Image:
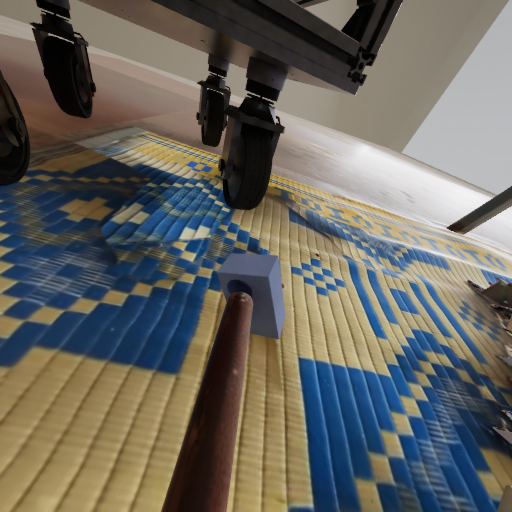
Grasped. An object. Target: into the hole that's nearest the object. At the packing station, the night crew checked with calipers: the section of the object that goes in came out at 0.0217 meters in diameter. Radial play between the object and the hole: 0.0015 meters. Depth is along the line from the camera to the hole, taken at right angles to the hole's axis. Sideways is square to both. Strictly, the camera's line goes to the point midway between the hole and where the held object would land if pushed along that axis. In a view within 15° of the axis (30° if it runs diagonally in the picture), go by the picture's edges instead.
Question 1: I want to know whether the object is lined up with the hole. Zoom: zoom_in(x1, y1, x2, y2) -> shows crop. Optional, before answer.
zoom_in(140, 240, 300, 400)
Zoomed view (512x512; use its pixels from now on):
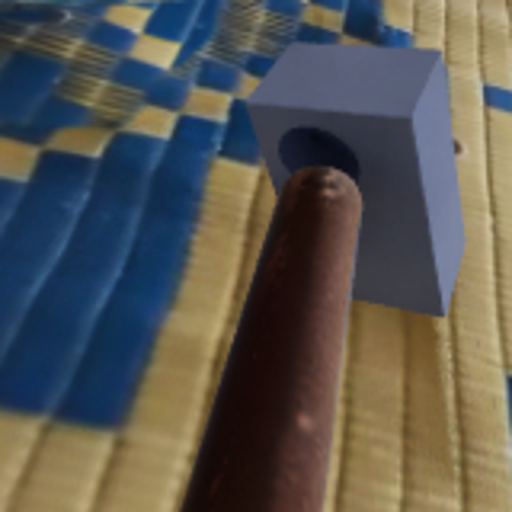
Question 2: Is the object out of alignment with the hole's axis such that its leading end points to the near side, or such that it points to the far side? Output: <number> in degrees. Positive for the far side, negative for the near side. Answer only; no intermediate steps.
13
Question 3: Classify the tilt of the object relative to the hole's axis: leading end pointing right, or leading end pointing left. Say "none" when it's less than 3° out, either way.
Left
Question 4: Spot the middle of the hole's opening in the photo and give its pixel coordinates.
(318, 161)
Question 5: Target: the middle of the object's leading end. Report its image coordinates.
(321, 196)
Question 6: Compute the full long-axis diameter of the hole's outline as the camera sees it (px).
88 px
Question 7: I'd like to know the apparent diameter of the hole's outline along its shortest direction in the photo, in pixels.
57 px
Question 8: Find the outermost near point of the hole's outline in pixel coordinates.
(333, 134)
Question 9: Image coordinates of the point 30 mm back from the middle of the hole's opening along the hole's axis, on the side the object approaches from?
(270, 244)
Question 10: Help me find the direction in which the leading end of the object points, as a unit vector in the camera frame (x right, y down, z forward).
[0.08, -0.45, 0.89]
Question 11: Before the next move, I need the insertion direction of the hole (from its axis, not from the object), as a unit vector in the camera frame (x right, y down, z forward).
[0.33, -0.55, 0.77]
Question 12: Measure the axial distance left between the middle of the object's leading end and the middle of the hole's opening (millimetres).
12.2 mm
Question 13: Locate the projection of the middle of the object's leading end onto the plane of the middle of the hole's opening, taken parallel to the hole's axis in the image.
(339, 164)
